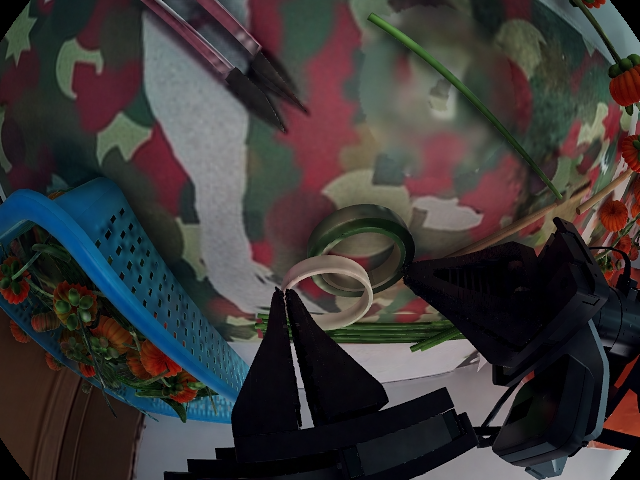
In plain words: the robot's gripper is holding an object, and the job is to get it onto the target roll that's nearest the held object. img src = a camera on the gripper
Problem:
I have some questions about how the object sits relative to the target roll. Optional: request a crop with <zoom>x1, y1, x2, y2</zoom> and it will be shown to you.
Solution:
<zoom>230, 100, 530, 400</zoom>
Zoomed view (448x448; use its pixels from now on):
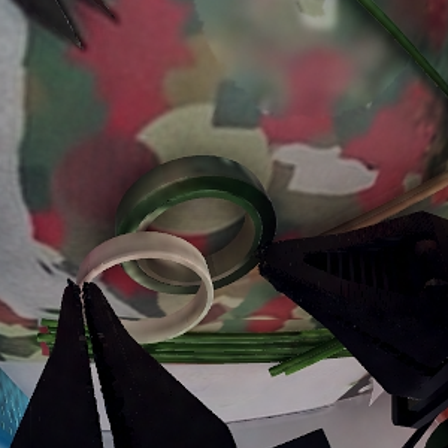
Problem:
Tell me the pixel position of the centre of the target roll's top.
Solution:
(199, 244)
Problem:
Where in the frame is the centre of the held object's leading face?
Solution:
(142, 283)
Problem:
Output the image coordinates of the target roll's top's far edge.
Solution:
(203, 294)
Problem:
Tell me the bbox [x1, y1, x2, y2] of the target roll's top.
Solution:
[115, 175, 276, 296]
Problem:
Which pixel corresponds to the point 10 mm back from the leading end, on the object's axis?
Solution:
(144, 303)
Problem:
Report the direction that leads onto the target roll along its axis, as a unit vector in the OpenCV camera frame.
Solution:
[-0.07, -0.63, 0.77]
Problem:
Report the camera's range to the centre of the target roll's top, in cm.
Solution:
14.7 cm
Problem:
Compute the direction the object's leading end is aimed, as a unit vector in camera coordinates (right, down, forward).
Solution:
[-0.05, -0.57, 0.82]
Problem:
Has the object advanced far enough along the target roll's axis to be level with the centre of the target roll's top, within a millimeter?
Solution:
No
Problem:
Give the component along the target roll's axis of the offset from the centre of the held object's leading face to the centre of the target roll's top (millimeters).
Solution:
9.0 mm
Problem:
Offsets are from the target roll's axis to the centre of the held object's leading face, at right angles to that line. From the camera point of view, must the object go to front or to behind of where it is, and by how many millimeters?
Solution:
To front, 6.0 mm
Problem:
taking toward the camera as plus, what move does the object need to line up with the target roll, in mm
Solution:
+6.0 mm
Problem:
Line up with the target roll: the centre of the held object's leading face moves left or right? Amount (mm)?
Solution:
Right, 23.4 mm
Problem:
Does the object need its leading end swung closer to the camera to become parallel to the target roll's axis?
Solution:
Yes
